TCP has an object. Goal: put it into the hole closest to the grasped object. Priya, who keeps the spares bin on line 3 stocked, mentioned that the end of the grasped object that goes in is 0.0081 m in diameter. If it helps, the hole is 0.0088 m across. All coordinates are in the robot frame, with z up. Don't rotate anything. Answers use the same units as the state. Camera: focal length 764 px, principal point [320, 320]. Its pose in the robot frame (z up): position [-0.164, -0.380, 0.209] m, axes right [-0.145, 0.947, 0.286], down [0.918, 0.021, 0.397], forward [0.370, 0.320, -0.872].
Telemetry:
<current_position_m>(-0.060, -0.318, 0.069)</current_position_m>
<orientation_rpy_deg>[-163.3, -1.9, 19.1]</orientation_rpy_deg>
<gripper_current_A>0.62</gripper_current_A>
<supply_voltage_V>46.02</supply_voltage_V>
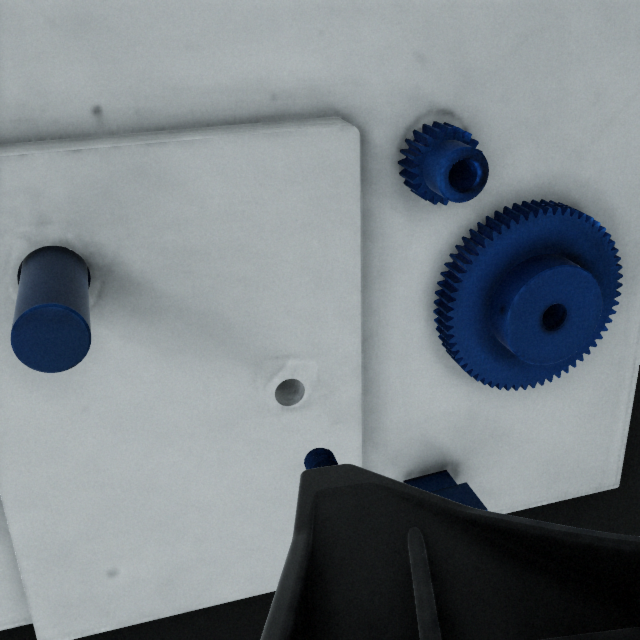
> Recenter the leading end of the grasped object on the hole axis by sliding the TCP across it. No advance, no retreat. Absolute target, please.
(-0.063, -0.318, 0.069)
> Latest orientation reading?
[-163.3, -1.9, 19.1]
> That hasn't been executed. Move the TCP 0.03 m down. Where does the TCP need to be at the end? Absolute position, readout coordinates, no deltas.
(-0.060, -0.318, 0.039)
